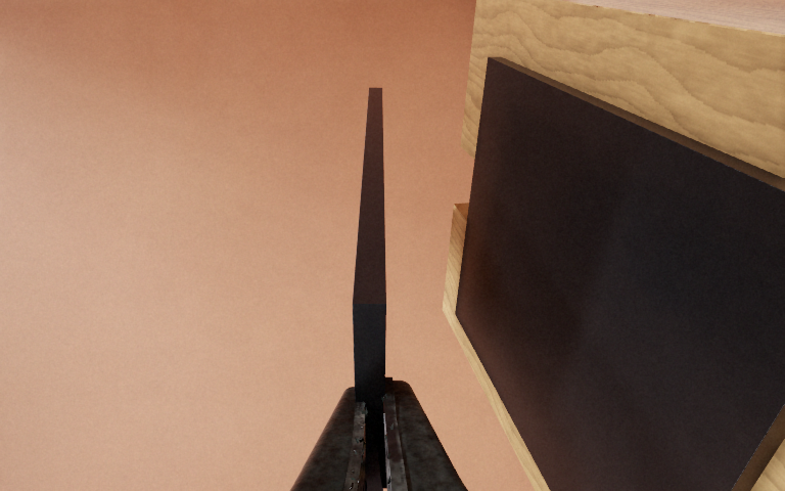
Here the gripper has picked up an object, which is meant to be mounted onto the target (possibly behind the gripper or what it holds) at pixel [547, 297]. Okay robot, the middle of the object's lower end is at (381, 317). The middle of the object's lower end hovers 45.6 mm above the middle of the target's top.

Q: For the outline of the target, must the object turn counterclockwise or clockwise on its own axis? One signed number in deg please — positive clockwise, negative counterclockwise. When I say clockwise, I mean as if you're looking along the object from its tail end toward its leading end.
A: -1
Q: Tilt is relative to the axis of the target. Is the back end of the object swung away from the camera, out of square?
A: Yes
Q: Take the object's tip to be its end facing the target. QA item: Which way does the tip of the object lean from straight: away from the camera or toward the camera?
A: The tip leans 10° toward the camera.
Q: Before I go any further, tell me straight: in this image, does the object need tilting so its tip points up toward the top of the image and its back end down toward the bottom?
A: Yes
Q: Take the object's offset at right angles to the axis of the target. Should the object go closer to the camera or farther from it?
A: Closer
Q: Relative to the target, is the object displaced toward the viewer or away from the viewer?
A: Away from the viewer
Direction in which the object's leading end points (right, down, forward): [1.00, 0.01, 0.03]
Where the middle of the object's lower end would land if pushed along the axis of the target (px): (514, 302)
